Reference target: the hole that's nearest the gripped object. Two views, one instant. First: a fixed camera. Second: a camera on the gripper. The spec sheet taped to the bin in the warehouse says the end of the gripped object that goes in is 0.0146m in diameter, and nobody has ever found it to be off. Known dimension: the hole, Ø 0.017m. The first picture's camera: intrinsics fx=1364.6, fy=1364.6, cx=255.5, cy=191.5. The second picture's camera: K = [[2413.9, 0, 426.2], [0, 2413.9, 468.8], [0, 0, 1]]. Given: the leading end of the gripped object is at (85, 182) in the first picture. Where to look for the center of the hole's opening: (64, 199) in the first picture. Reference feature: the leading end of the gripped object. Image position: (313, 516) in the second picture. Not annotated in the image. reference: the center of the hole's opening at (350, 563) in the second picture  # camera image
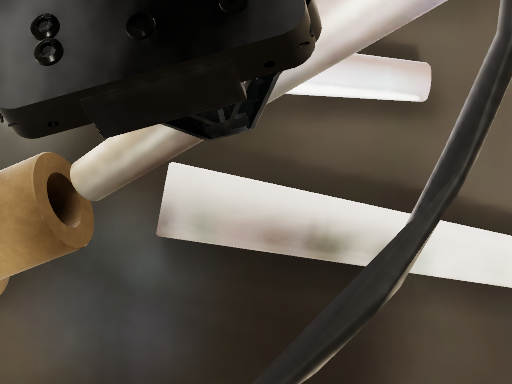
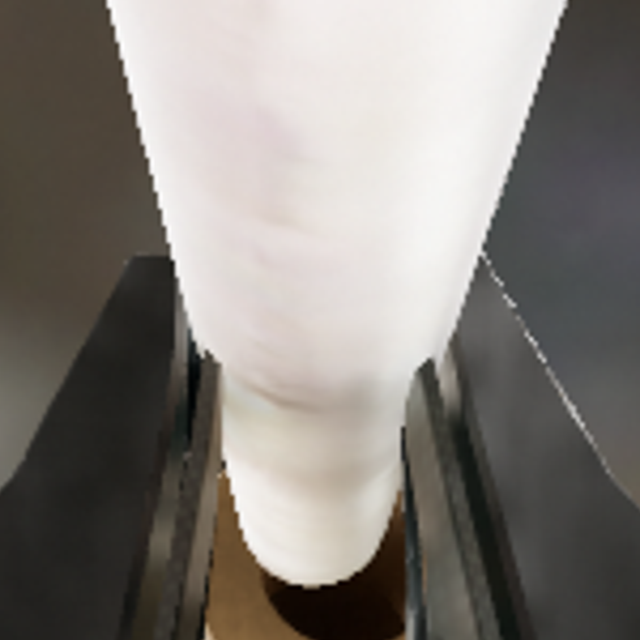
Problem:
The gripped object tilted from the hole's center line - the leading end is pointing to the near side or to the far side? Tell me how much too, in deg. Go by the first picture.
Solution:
7° to the far side

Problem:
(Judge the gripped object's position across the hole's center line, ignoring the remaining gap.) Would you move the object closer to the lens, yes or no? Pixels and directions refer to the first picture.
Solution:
Yes

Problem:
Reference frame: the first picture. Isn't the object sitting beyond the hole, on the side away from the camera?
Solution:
Yes
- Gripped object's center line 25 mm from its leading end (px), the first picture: (146, 143)
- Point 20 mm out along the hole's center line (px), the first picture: (121, 176)
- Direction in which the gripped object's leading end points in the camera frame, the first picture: [-0.75, 0.44, 0.49]
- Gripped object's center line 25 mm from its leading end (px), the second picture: (316, 450)
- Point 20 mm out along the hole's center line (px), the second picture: (370, 476)
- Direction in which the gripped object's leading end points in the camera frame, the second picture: [-0.05, 0.23, 0.97]
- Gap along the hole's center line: 6.6 mm
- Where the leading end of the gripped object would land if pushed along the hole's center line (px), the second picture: (308, 543)
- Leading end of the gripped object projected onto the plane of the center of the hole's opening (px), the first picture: (66, 189)

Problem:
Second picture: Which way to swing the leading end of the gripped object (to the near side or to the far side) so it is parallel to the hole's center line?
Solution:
Near side
